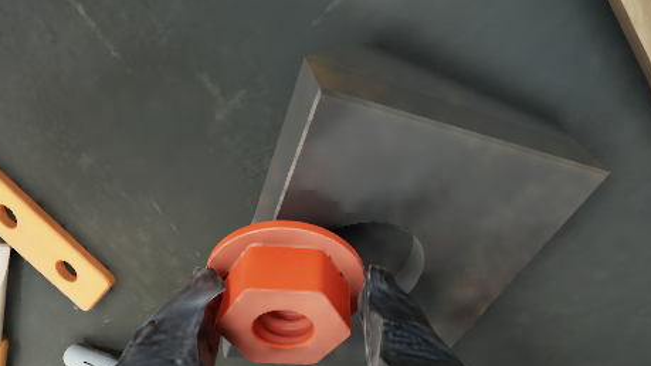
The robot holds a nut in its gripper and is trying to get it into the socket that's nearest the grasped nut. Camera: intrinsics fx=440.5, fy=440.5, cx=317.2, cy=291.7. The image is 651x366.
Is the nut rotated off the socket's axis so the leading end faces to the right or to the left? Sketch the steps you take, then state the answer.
Leading end at (286, 280)
10 mm back along its center line: (284, 316)
If it were straight, that would be at (294, 315)
The difference has a component of 10.1 px to the left
At about 4.92 px/mm, that's 10.1 / 4.92 = 2.1 mm
Its rear end leans asin(2.1 / 10) = 12° that way, so its leading end points to the right
Answer: Right
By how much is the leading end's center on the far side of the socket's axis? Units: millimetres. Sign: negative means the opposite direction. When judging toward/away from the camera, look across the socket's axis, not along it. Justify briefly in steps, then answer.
Leading end at (286, 280), socket at (355, 278)
Gap along the axis ≈ 9.7 mm
Pushed straight in, it lands at (279, 250)
Its miss has a component of 49.0 px nearer to the camera
Scale that way ≈ 2.8 px/mm
Offset = 49.0 / 2.8 = 17.5 mm
Answer: -17.5
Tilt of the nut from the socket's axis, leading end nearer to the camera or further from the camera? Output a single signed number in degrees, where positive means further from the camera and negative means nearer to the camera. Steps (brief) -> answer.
Leading end at (286, 280)
10 mm back along its center line: (284, 316)
If it were straight, that would be at (294, 315)
The difference has a component of 1.4 px nearer to the camera
At about 3.09 px/mm, that's 1.4 / 3.09 = 0.5 mm
Its rear end leans asin(0.5 / 10) = 3° that way, so its leading end points further from the camera
Answer: 3
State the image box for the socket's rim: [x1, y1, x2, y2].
[284, 222, 424, 324]
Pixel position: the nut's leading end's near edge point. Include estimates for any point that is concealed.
(263, 220)
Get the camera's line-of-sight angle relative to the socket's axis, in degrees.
50°
